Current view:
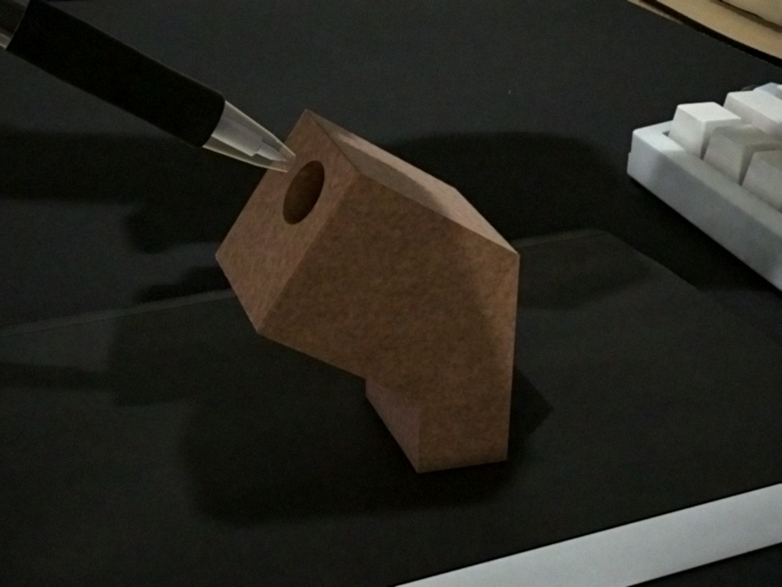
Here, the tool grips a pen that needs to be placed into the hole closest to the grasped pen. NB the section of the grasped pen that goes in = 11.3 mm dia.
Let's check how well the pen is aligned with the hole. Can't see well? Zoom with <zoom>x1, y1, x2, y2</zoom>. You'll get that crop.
<zoom>60, 30, 380, 350</zoom>
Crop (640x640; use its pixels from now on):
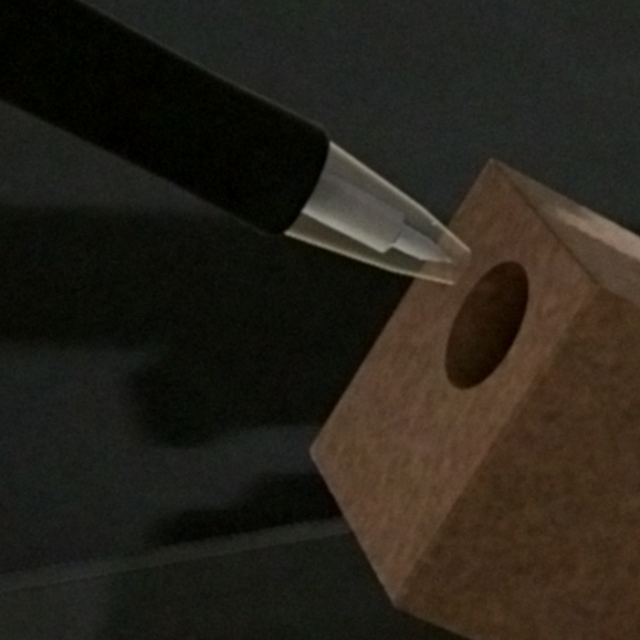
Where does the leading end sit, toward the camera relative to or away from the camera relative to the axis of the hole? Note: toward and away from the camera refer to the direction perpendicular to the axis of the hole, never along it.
Toward
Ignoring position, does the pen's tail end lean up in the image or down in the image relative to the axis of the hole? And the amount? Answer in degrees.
Up, 1°
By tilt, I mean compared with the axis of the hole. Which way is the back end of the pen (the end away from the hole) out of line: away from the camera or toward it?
Away from the camera
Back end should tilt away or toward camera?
toward
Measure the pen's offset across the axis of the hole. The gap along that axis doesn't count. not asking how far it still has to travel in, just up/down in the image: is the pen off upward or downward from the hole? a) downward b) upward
b
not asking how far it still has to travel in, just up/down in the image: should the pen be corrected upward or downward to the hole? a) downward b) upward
a
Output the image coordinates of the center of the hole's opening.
(486, 325)
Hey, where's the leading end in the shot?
(461, 267)
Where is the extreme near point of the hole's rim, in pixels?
(515, 340)
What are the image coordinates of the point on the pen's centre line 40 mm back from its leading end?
(74, 67)
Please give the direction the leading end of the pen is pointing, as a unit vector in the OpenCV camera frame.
[0.83, 0.41, 0.38]
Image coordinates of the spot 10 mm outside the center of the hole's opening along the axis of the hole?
(401, 283)
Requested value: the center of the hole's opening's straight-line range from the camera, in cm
26.2 cm
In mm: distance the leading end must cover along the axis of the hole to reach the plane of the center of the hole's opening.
6.2 mm
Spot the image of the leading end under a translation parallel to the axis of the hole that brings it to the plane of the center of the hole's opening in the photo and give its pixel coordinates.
(513, 293)
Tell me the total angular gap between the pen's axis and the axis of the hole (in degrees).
10°
